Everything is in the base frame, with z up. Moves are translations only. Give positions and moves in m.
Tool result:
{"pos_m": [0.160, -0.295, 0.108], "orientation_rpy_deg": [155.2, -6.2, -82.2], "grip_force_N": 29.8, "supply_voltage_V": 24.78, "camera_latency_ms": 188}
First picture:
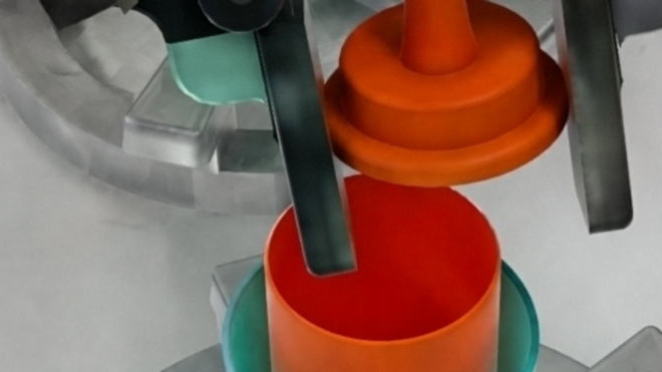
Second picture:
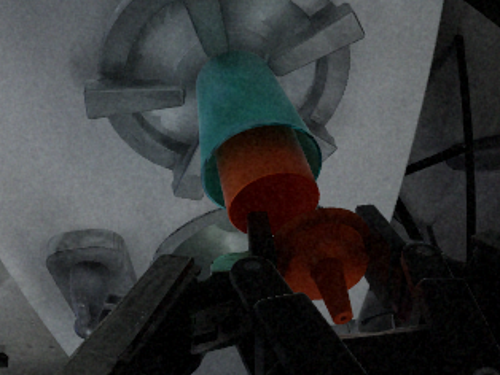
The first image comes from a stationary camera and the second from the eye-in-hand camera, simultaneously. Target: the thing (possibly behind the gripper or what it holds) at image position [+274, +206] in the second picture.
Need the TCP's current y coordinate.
-0.295 m
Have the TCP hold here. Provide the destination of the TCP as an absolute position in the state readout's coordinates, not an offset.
[0.160, -0.295, 0.108]
